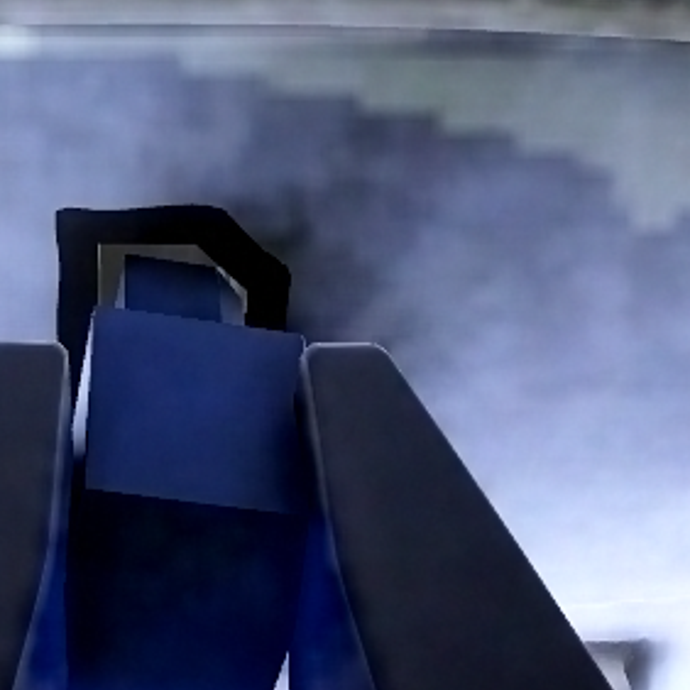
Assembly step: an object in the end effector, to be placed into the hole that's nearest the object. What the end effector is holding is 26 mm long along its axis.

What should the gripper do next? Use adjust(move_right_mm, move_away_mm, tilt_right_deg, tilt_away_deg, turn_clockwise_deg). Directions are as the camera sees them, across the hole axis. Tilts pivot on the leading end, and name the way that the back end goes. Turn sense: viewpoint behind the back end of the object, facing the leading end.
adjust(0.5, 0.2, 1, -1, 0)
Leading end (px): (164, 365)
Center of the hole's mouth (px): (171, 361)
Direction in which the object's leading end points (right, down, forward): [0.02, -0.54, 0.84]
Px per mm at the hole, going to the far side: 12.1
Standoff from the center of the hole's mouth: 1 mm
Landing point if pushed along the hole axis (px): (163, 360)
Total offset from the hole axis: 1 mm
